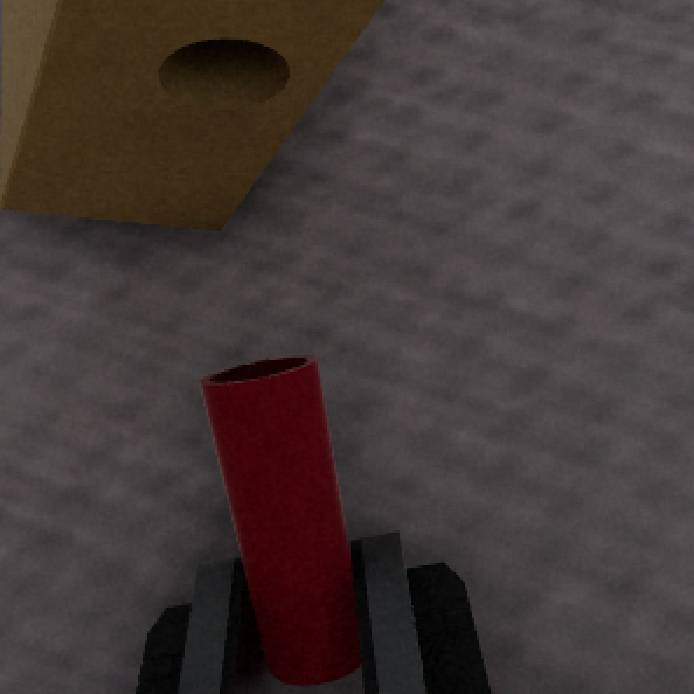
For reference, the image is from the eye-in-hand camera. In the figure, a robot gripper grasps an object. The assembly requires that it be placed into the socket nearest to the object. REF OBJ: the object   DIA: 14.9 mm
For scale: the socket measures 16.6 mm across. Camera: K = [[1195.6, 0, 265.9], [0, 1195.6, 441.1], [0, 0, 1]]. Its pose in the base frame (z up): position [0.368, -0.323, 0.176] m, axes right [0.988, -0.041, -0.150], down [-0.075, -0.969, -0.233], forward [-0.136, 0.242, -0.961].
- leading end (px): [258, 369]
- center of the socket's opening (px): [224, 76]
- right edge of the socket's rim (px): [290, 73]
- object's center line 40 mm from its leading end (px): [318, 663]
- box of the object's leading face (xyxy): [200, 355, 317, 385]
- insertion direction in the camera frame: [-0.04, -0.97, 0.24]
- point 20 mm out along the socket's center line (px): [229, 221]
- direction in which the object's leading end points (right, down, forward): [-0.20, -0.96, -0.21]
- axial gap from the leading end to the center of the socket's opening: 37 mm
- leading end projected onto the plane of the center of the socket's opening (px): [247, 103]
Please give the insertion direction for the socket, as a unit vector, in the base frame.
[0.00, 1.00, 0.00]
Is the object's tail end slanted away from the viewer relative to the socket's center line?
yes
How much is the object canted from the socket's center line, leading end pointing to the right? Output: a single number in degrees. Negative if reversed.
-9
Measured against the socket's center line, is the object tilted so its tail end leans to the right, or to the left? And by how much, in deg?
right, 9°
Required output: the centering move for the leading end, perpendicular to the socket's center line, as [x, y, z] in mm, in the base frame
[-1.8, 0.0, 7.2]
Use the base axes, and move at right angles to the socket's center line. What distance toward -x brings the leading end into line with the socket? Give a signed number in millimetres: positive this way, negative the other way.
2
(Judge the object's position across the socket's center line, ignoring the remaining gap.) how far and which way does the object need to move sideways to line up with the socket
3 mm left
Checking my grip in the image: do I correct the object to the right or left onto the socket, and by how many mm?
Left, 3 mm
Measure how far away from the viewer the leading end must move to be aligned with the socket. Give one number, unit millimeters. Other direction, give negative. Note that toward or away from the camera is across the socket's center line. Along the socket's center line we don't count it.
-7
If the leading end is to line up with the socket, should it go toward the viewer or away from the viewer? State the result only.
toward
